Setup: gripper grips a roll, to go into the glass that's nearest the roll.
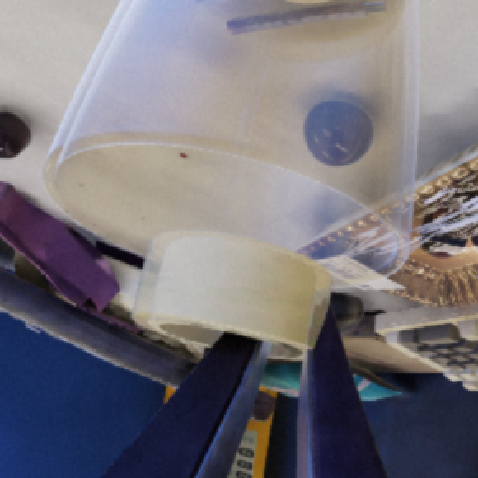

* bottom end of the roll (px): [240, 264]
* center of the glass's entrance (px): [221, 232]
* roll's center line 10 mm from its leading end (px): [231, 308]
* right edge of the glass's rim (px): [386, 270]
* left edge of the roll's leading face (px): [149, 244]
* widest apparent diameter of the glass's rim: 350 px
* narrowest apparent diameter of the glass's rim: 124 px
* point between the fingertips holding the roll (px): [298, 297]
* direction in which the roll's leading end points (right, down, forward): [0.19, -0.93, 0.30]
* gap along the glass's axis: 4.4 mm
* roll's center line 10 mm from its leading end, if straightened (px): [230, 308]
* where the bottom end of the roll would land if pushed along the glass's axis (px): [244, 246]
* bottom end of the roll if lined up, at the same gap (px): [216, 251]

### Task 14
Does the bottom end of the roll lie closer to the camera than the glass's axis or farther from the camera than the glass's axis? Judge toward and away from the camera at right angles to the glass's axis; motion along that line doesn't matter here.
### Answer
farther

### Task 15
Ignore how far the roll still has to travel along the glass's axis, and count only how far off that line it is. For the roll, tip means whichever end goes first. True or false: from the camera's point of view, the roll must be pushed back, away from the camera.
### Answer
False
